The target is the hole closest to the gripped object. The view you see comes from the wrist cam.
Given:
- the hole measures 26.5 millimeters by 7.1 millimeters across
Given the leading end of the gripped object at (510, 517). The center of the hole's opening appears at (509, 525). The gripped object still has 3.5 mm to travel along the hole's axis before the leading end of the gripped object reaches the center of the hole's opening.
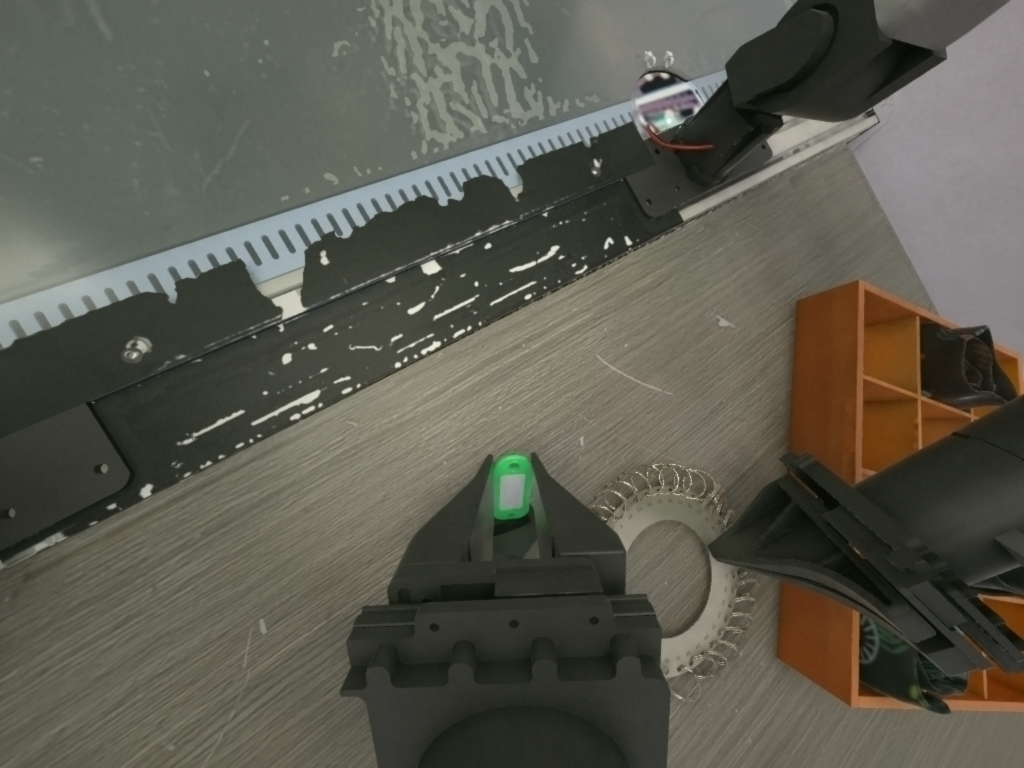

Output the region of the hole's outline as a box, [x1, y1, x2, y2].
[487, 514, 530, 537]
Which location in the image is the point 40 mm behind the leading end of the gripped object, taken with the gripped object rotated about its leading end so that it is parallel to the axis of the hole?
(506, 469)
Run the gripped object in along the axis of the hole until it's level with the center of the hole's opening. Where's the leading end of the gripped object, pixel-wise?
(510, 521)
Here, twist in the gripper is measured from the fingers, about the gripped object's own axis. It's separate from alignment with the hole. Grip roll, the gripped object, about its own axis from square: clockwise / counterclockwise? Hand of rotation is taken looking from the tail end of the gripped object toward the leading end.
Counterclockwise
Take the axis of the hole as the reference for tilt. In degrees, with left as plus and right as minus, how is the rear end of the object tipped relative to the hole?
-5°
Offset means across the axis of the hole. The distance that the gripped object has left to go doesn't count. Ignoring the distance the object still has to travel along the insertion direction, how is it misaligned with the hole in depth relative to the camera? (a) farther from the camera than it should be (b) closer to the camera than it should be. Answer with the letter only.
a
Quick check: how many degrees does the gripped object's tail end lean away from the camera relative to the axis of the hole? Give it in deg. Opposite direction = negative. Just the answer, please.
0
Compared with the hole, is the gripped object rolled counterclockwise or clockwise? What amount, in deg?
Clockwise, 12°
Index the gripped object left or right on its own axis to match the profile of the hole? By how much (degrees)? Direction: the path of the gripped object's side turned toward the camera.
Right, 12°
